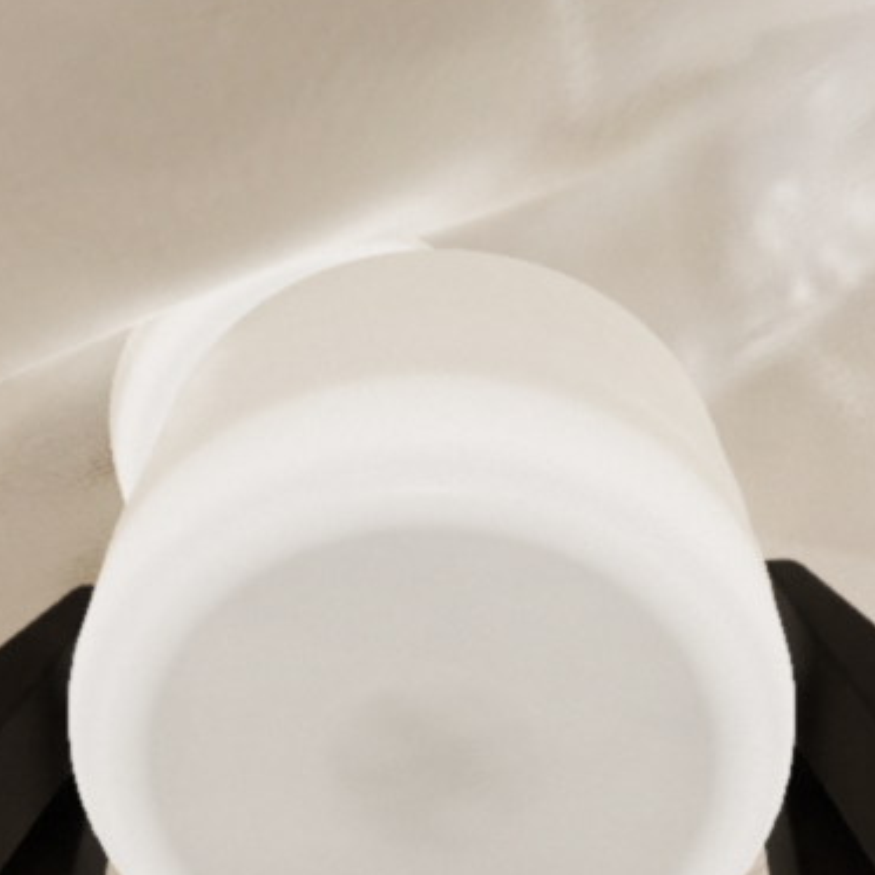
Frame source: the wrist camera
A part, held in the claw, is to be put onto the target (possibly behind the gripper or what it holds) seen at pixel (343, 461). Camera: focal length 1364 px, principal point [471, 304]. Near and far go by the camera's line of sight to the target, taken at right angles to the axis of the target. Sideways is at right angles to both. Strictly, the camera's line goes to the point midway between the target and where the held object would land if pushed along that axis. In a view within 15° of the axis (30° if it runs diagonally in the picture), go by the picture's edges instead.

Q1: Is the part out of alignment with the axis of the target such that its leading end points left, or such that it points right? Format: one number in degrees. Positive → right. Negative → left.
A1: 17
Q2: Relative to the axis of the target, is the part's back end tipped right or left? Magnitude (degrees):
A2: Left, 17°
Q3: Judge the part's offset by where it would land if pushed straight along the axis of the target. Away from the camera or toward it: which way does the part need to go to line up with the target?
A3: away
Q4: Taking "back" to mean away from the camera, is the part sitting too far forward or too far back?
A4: too far forward
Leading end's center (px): [439, 519]
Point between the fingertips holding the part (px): [435, 630]
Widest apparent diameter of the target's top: 412 px
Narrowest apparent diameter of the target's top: 365 px
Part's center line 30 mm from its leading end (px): [433, 731]
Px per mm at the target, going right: 8.3
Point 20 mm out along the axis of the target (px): [382, 532]
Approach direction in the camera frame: [-0.29, -0.28, 0.91]
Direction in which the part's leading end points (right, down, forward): [0.00, -0.37, 0.93]
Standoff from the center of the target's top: 4.0 cm
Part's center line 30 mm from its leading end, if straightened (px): [552, 694]
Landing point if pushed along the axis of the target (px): [349, 378]
